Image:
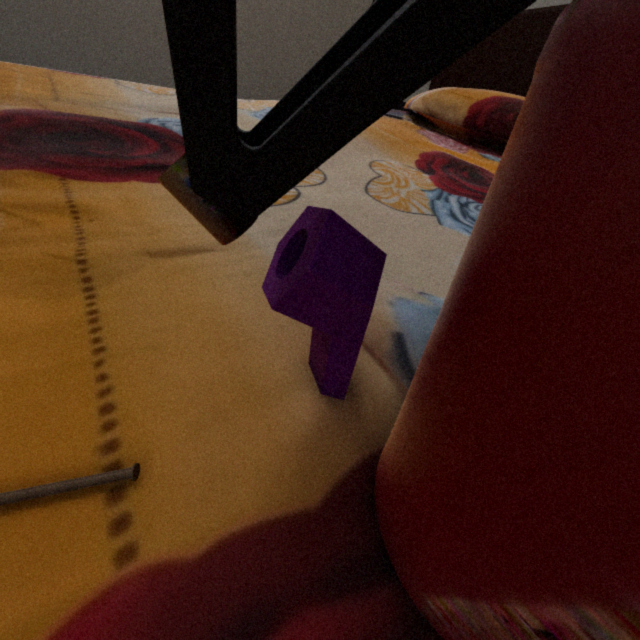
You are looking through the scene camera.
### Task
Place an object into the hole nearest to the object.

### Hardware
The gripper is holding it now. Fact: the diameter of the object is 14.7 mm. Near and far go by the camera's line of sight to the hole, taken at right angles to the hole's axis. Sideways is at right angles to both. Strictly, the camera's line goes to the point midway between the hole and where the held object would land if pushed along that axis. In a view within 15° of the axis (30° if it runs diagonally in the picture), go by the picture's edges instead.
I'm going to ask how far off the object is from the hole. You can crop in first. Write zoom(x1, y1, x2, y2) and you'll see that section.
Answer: zoom(80, 90, 340, 350)
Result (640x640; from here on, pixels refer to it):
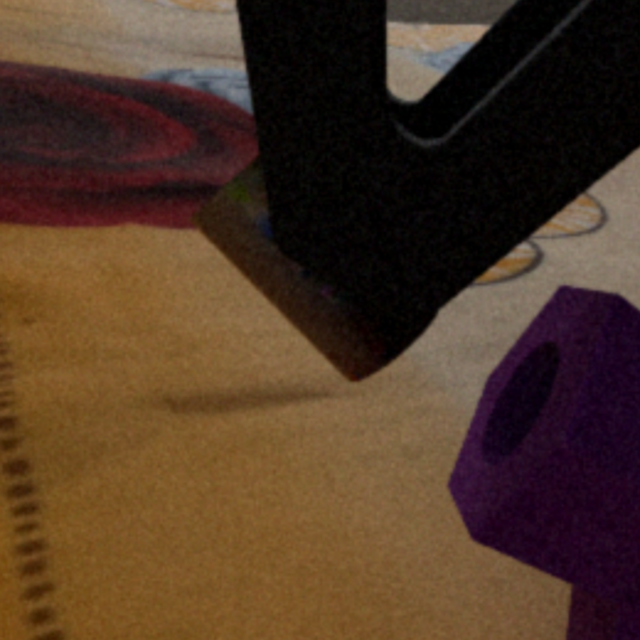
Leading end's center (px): (393, 339)
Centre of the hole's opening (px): (518, 403)
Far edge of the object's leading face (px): (382, 329)
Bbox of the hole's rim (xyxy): [481, 341, 559, 465]
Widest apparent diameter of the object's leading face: 124 px
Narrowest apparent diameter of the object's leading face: 32 px
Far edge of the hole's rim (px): (500, 393)
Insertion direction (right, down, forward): [0.77, 0.36, 0.52]
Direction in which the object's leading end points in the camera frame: [0.50, 0.57, 0.65]
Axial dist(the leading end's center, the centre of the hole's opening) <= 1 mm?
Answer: No
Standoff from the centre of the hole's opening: 16.0 mm
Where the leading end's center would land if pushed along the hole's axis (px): (506, 406)
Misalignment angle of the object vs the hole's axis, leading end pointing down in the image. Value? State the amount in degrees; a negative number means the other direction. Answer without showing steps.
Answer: 19.5
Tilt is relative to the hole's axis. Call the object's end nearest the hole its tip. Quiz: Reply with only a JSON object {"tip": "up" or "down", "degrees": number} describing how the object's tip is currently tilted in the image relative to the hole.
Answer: {"tip": "down", "degrees": 19.5}
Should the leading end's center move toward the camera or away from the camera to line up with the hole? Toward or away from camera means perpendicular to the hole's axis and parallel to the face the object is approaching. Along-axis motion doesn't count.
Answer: Toward
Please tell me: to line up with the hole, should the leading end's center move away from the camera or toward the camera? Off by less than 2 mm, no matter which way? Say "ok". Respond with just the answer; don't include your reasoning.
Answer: Toward
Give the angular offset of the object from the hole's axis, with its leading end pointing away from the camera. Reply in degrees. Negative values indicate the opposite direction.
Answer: 7.5
